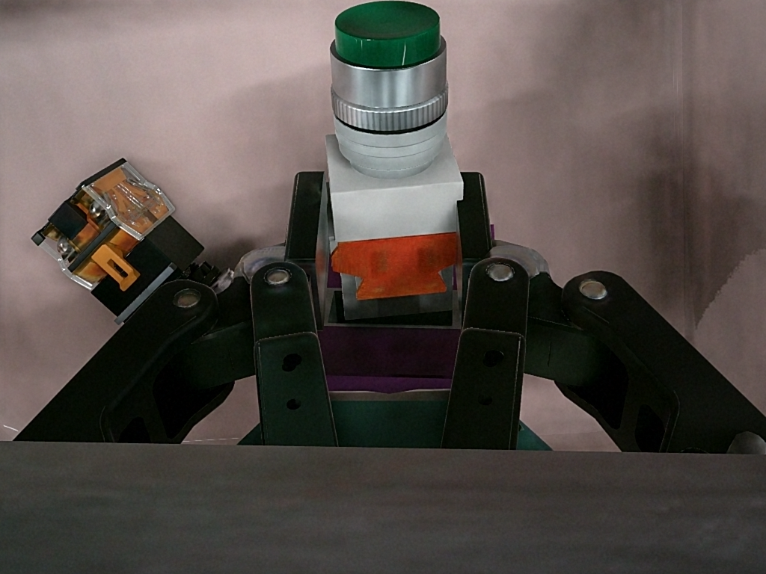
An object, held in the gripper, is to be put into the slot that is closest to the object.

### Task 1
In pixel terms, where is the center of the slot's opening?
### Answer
(391, 307)

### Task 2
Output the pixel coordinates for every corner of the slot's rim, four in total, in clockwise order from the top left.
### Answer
(334, 290), (452, 292), (452, 325), (327, 323)

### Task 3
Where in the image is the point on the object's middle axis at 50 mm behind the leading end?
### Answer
(391, 148)

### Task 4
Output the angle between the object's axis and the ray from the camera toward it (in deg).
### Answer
49 degrees

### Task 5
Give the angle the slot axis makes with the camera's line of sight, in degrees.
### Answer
51 degrees

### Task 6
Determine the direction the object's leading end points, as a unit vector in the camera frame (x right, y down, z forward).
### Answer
[0.04, 0.77, 0.63]

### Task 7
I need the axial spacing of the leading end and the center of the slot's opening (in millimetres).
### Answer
1.1 mm

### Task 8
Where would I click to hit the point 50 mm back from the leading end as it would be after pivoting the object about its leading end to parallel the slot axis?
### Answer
(391, 145)

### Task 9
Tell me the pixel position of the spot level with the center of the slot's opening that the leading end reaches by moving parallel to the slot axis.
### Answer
(396, 306)

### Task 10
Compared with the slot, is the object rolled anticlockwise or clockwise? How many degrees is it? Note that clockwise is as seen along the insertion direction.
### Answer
anticlockwise, 10 degrees

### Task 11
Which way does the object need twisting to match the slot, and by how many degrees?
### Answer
Clockwise, 10°

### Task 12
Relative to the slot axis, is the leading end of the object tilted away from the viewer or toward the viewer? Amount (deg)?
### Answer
away, 1 degree

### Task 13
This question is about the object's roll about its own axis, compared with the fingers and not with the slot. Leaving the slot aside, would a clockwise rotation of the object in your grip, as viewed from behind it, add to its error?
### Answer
No

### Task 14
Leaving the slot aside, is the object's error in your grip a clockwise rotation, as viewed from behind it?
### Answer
No

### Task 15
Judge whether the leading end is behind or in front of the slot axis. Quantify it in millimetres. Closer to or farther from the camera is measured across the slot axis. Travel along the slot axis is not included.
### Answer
behind, 0.2 mm

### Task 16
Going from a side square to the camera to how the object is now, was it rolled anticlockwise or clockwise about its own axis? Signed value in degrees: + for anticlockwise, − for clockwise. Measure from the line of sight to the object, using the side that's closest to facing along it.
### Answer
5

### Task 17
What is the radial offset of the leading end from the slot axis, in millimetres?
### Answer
1.6 mm
